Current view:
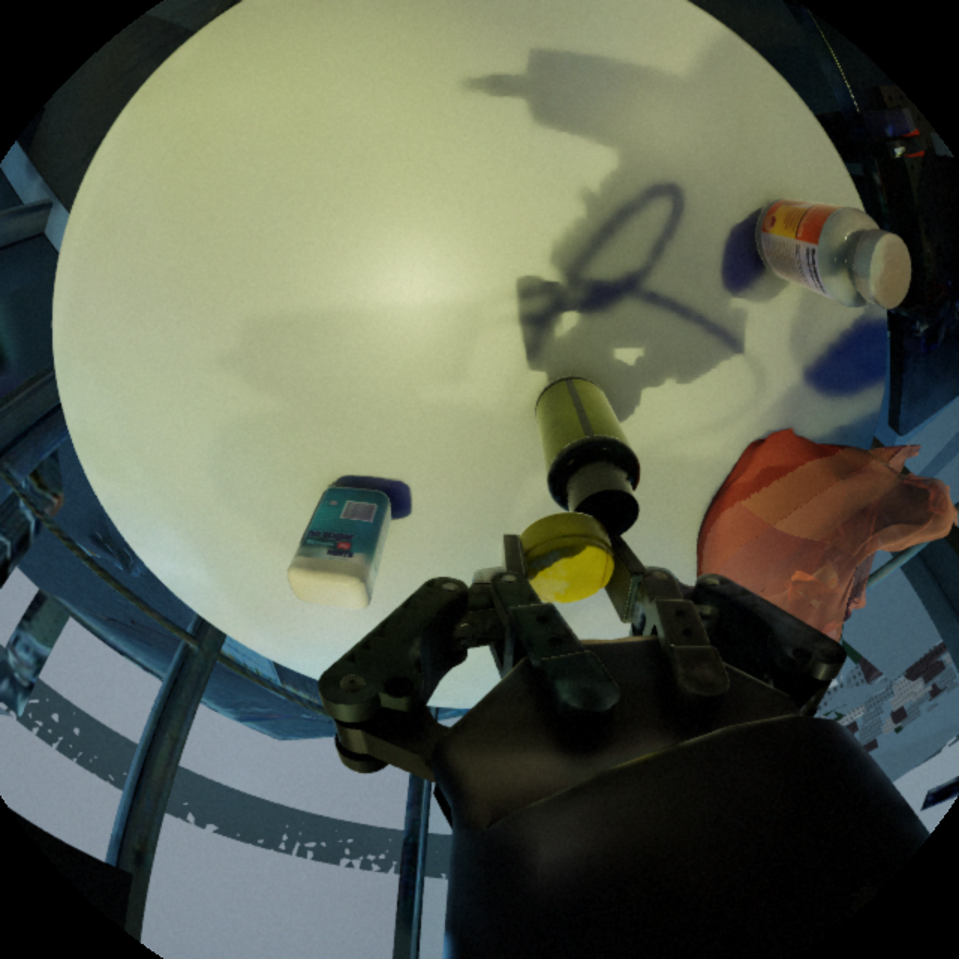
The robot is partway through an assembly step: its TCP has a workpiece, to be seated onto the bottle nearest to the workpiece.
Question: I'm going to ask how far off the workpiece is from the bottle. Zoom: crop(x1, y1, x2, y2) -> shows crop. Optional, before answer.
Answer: crop(420, 380, 670, 630)
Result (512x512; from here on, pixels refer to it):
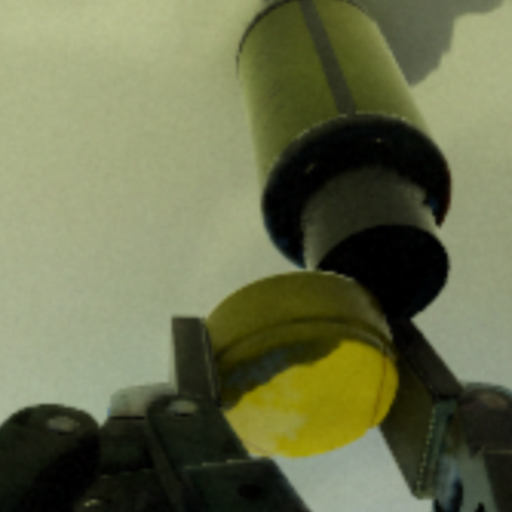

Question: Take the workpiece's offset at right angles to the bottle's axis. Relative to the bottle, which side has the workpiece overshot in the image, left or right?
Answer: Left

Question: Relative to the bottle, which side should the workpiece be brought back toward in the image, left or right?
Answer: Right
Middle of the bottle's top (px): (381, 279)
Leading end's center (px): (291, 340)
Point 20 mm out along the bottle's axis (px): (399, 345)
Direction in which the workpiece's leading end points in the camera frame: [0.01, -0.62, 0.78]
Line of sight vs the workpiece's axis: 49.0 degrees

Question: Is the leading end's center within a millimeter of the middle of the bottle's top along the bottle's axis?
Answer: No
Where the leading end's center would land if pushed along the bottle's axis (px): (282, 282)
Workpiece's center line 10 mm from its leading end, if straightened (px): (297, 377)
